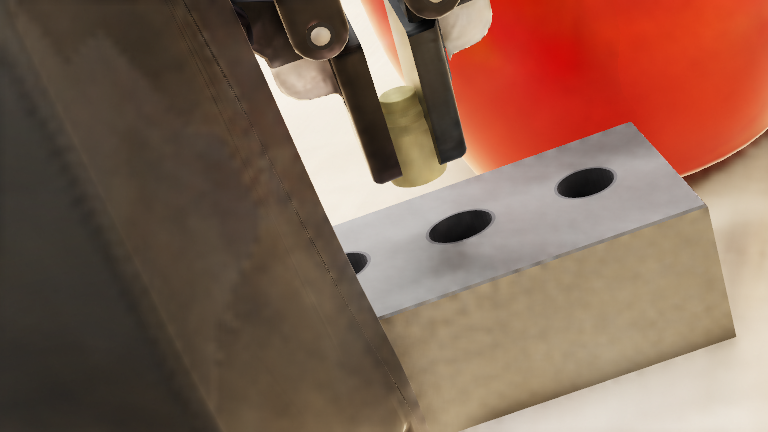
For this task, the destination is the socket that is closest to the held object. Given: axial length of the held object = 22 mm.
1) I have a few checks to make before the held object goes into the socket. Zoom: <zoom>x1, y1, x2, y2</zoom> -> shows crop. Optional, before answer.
<zoom>310, 50, 540, 280</zoom>
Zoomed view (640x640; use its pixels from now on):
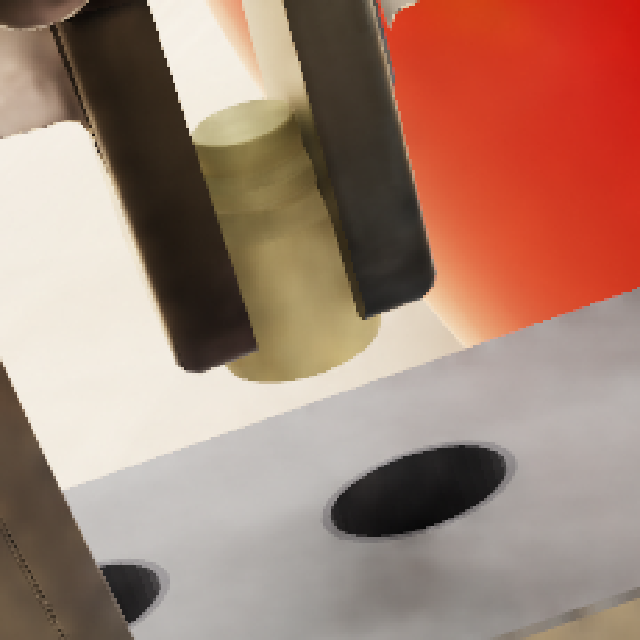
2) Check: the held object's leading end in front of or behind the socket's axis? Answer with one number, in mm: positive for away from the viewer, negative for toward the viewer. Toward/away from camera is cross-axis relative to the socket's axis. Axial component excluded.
7.5
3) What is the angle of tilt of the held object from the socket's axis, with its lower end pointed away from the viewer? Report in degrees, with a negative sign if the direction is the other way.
7
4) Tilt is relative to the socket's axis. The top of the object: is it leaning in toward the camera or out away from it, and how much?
In toward the camera, 7 degrees
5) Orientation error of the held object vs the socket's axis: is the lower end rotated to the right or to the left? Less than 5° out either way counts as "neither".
neither
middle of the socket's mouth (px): x=418, y=490
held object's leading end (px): x=304, y=346
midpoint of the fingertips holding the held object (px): x=281, y=278
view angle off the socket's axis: 62°
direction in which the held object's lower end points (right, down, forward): [0.25, 0.80, 0.54]
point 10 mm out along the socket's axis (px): x=383, y=388
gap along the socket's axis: 12.5 mm
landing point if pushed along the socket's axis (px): x=348, y=471
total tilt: 7°
